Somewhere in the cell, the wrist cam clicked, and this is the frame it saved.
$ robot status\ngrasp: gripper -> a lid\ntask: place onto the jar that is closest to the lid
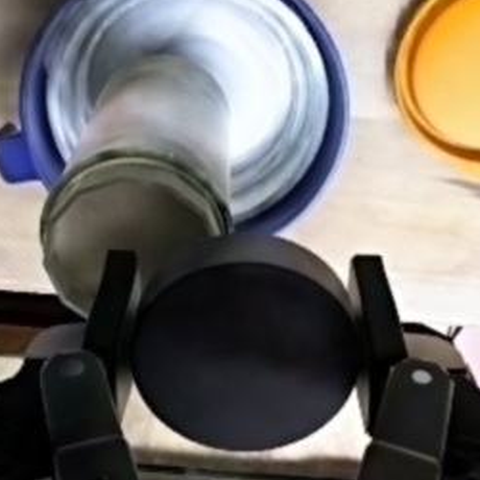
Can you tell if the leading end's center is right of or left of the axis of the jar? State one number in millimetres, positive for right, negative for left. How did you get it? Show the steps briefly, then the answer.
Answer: Leading end at (244, 328), jar at (132, 258)
Gap along the axis ≈ 16.7 mm
Pushed straight on, it lands at (243, 289)
Its miss has a component of 113.6 px right
Scale that way ≈ 4.07 px/mm
Offset = 113.6 / 4.07 = 27.9 mm
Answer: 27.9

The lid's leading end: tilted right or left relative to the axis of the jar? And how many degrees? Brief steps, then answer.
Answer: Leading end at (244, 328)
10 mm back along its center line: (245, 356)
If it were straight, that would be at (245, 356)
The difference has a component of 0.6 px left
At about 4.6 px/mm, that's 0.6 / 4.6 = 0.1 mm
Its back end leans asin(0.1 / 10) = 1° that way, so its leading end points right
Answer: 1 degree right

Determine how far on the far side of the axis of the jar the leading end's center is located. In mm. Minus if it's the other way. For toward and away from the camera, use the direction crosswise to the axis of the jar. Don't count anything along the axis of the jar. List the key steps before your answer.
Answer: Leading end at (244, 328), jar at (132, 258)
Gap along the axis ≈ 16.7 mm
Pushed straight on, it lands at (243, 289)
Its miss has a component of 20.7 px farther from the camera
Scale that way ≈ 3.52 px/mm
Offset = 20.7 / 3.52 = 5.9 mm
Answer: 5.9

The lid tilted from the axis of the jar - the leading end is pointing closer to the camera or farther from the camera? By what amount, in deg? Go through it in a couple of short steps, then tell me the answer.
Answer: Leading end at (244, 328)
10 mm back along its center line: (245, 356)
If it were straight, that would be at (245, 356)
The difference has a component of 0.0 px farther from the camera
At about 3.83 px/mm, that's 0.0 / 3.83 = 0.0 mm
Its back end leans asin(0.0 / 10) = 0° that way
Answer: 0 degrees
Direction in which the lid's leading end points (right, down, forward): [0.01, -0.37, 0.93]
